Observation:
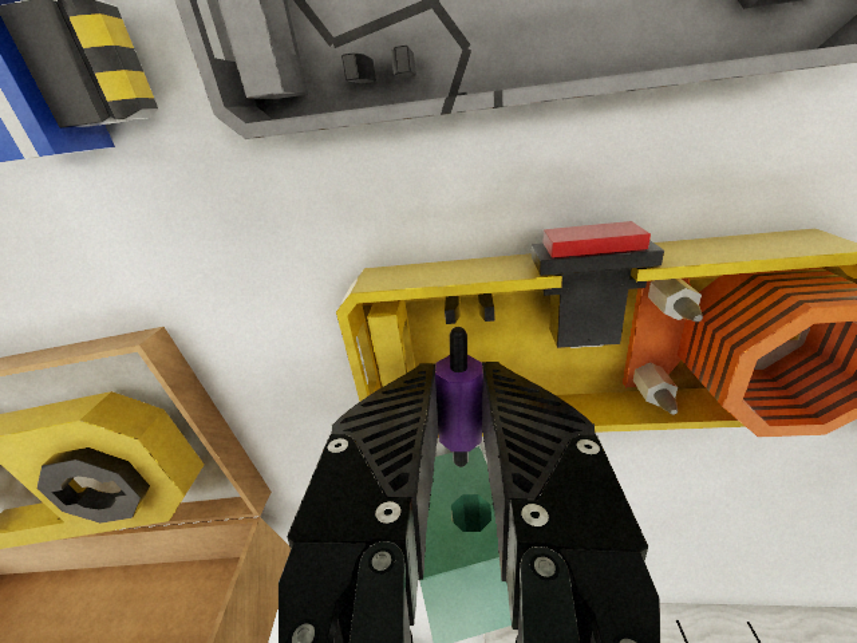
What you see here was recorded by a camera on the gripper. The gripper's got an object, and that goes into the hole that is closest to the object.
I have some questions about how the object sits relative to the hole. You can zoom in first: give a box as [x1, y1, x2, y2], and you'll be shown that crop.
[290, 270, 600, 580]
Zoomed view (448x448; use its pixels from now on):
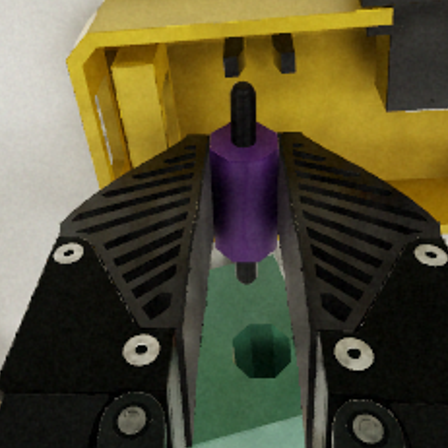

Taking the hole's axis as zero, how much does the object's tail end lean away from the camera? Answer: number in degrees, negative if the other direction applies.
1

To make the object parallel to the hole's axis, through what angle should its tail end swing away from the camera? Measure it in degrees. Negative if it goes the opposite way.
-1

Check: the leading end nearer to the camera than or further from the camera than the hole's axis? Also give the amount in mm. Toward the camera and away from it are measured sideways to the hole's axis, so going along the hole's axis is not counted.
nearer, 0.3 mm

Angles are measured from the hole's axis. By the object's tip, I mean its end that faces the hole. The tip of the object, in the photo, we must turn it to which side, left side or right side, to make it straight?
right

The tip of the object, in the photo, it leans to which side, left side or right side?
left

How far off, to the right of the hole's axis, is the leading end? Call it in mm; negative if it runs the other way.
-2.4

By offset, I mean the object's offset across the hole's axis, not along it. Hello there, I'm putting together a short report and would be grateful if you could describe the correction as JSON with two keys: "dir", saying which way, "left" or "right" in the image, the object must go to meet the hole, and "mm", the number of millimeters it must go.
{"dir": "right", "mm": 2.4}
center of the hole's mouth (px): (261, 349)
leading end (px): (246, 279)
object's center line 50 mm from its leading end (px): (243, 129)
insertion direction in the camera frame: [0.11, 0.87, 0.49]
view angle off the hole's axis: 34°
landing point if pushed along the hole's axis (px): (253, 351)
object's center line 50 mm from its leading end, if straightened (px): (232, 131)
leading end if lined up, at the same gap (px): (255, 277)
